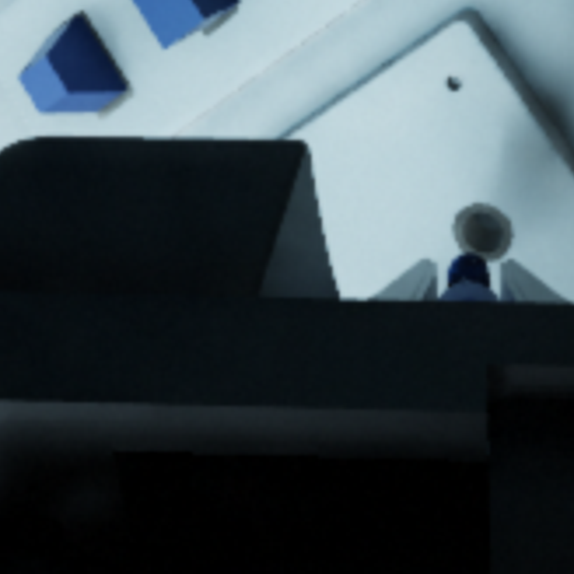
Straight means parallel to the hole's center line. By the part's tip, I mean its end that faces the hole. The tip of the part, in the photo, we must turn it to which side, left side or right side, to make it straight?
right

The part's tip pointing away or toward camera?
away

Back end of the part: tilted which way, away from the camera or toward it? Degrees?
Toward the camera, 14°
